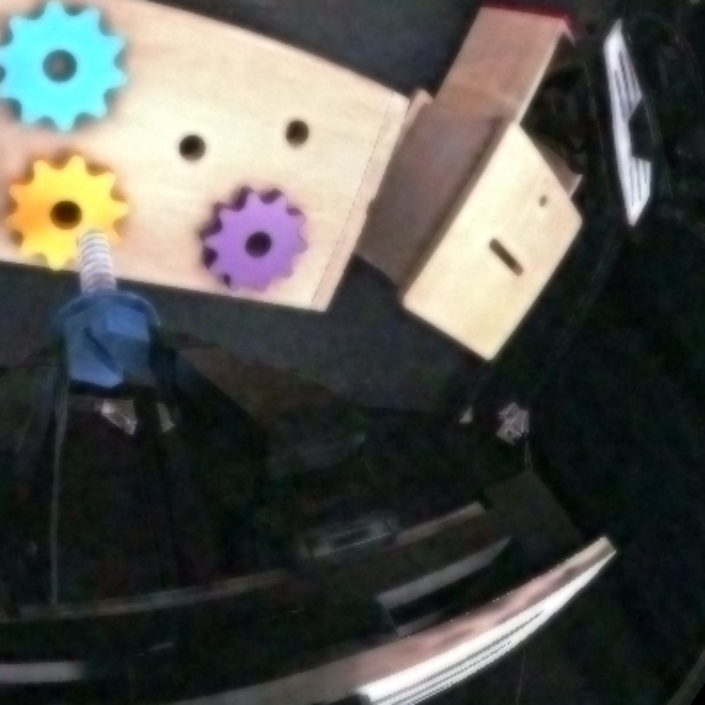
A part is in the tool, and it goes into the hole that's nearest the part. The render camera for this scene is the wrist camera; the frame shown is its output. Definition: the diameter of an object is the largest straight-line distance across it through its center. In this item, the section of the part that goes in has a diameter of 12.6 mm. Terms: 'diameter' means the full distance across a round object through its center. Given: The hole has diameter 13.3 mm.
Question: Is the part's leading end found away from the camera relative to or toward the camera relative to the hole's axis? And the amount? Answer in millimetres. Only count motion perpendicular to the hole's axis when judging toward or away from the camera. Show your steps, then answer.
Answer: Leading end at x=90, y=238, hole at x=66, y=215
Gap along the axis ≈ 24.2 mm
Pushed straight in, it lands at x=87, y=216
Its miss has a component of 2.3 px away from the camera
Scale that way ≈ 2.18 px/mm
Offset = 2.3 / 2.18 = 1.1 mm
Final answer: away, 1.1 mm
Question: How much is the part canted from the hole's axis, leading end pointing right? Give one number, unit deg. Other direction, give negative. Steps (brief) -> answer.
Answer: Leading end at x=90, y=238
50 mm back along its center line: x=103, y=337
If it were straight, that would be at x=99, y=307
The difference has a component of 2.4 px right
At about 3.35 px/mm, that's 2.4 / 3.35 = 0.7 mm
Its tail end leans asin(0.7 / 50) = 1° that way, so its leading end points left
Final answer: -1
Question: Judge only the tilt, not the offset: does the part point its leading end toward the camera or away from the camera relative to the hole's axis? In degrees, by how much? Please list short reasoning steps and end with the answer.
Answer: Leading end at x=90, y=238
50 mm back along its center line: x=103, y=337
If it were straight, that would be at x=99, y=307
The difference has a component of 32.7 px away from the camera
At about 2.78 px/mm, that's 32.7 / 2.78 = 11.8 mm
Its tail end leans asin(11.8 / 50) = 14° that way, so its leading end points toward the camera
Final answer: toward, 14 degrees
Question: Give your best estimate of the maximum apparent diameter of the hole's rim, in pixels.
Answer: 32 px
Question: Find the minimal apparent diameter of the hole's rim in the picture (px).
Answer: 29 px
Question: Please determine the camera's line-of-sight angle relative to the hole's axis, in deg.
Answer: 21 degrees
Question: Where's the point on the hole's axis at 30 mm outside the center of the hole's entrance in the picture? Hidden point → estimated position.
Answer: x=66, y=244
